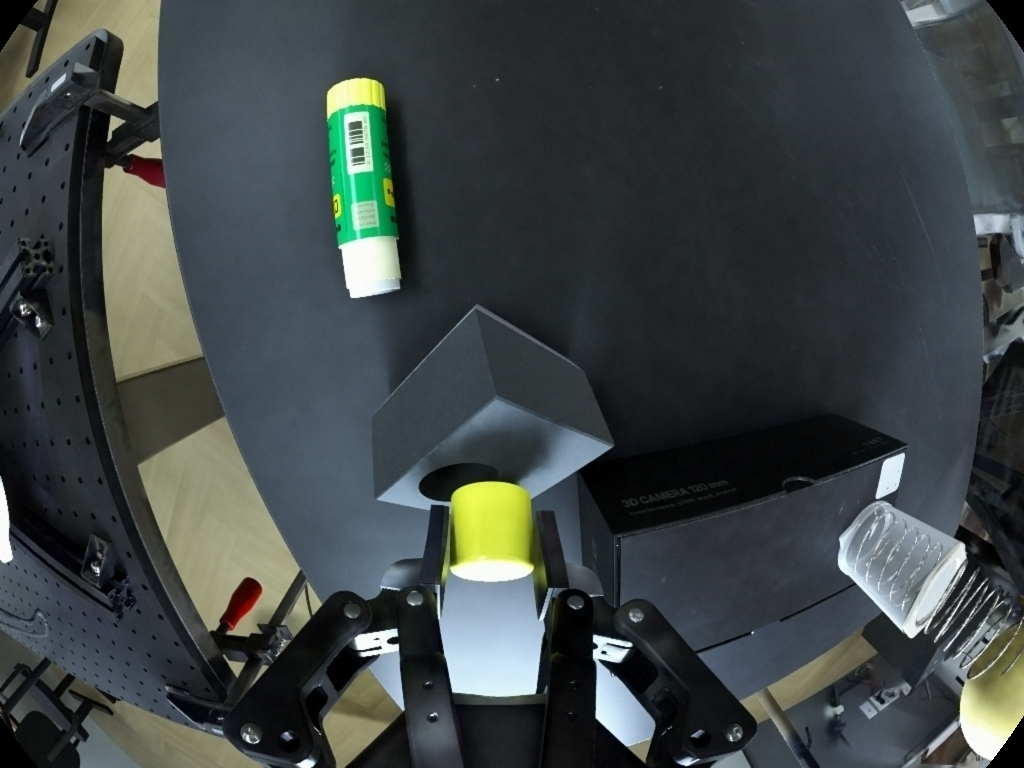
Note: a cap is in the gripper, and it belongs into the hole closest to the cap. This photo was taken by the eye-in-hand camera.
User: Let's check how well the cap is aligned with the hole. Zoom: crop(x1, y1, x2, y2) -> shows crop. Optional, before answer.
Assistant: crop(390, 330, 650, 590)
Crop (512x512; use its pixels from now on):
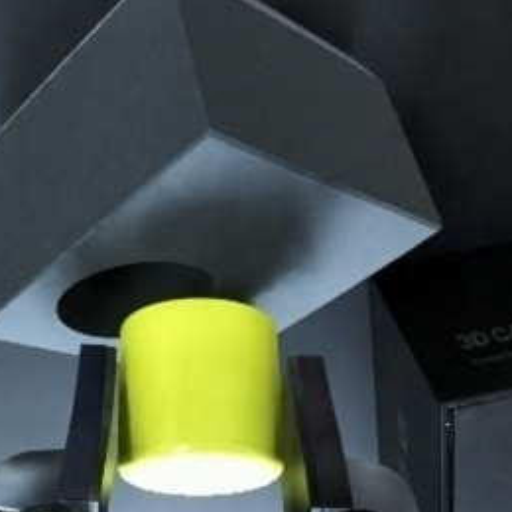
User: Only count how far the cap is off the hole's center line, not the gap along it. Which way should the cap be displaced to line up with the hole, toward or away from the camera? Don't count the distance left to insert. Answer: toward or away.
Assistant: toward
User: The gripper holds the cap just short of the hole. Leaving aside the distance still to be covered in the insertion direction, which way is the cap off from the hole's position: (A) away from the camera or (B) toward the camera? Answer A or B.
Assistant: A
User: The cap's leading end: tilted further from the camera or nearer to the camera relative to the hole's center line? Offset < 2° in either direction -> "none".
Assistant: none
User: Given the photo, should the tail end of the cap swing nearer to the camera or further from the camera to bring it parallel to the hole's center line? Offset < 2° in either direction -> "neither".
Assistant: neither
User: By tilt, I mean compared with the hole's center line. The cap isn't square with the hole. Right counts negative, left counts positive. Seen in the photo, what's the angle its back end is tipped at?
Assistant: 10°
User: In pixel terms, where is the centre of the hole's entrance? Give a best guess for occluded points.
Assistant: (137, 303)
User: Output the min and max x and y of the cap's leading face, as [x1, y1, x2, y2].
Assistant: [120, 297, 276, 363]
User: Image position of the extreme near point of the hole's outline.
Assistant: (127, 264)
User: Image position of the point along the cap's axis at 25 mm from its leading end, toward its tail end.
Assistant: (200, 454)
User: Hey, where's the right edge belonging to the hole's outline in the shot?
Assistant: (217, 288)
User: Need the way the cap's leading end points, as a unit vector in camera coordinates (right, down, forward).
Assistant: [-0.03, -0.76, 0.65]
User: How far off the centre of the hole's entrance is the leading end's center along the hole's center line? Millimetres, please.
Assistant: 7.0 mm
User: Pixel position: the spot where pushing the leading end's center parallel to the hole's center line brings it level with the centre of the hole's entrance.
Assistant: (192, 302)
